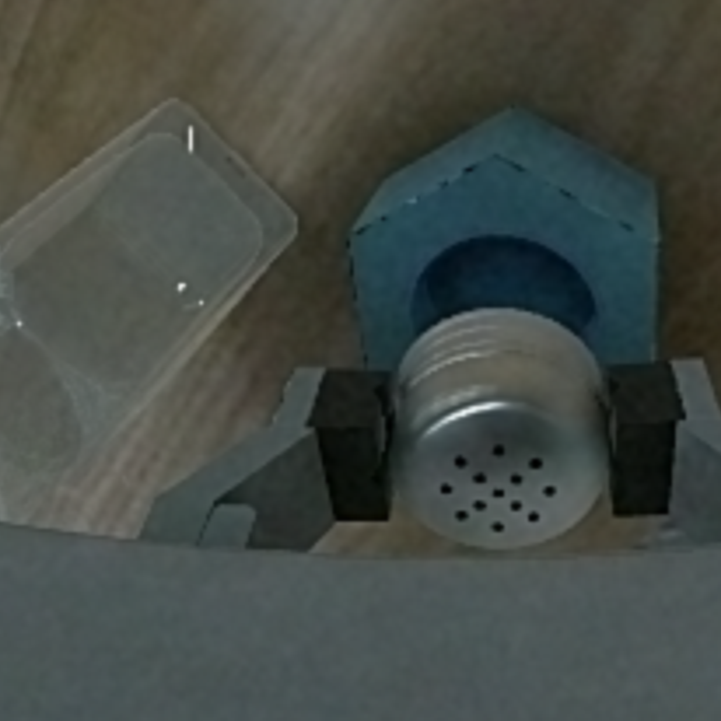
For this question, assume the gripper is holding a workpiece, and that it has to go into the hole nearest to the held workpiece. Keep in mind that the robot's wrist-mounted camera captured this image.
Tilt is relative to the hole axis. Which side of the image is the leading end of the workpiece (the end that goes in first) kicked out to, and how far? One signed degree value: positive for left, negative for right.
7°
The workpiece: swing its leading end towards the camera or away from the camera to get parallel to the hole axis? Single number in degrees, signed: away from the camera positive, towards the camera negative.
-2
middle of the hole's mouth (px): (503, 320)
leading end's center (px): (499, 398)
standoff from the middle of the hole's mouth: 21.6 mm
